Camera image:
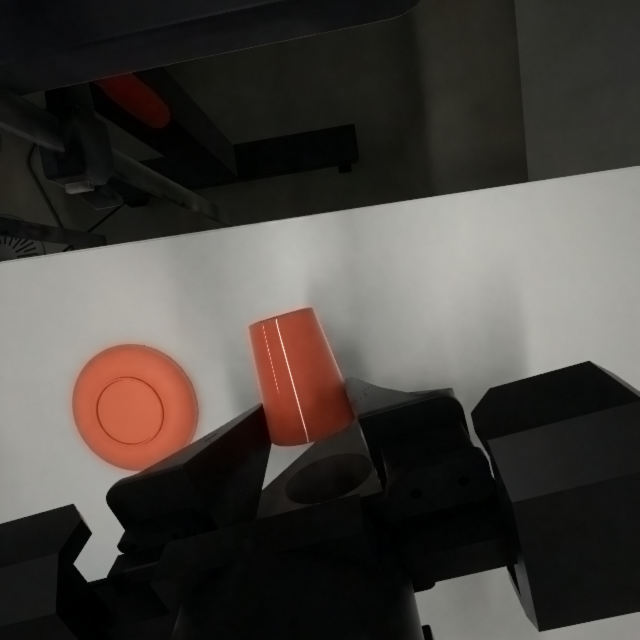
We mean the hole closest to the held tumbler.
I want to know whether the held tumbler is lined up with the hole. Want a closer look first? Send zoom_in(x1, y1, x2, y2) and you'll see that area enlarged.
zoom_in(180, 260, 470, 550)
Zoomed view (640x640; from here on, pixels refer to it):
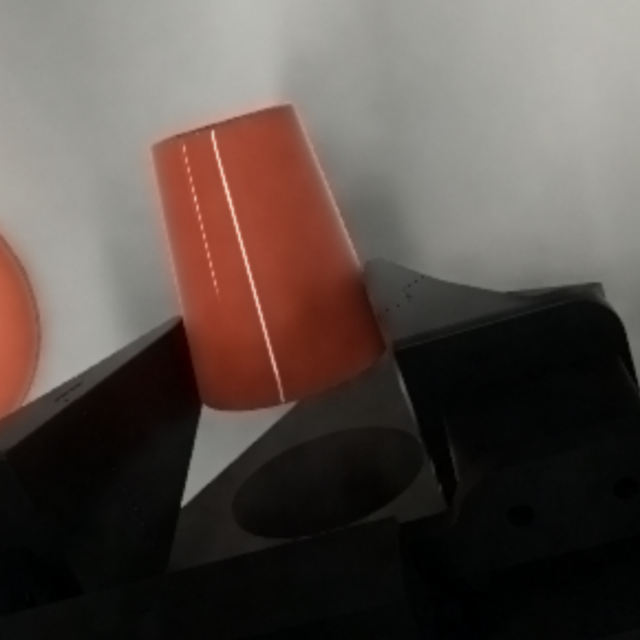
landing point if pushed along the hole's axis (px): (328, 471)
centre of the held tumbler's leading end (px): (295, 366)
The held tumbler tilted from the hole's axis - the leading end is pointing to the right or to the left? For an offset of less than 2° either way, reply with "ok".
ok
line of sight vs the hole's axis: 64.8°
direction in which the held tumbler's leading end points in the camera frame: [0.28, 0.96, 0.06]
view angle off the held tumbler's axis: 72.8°
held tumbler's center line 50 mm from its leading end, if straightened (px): (223, 137)
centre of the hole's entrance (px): (327, 477)
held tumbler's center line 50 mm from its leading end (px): (225, 136)
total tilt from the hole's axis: 1.3°
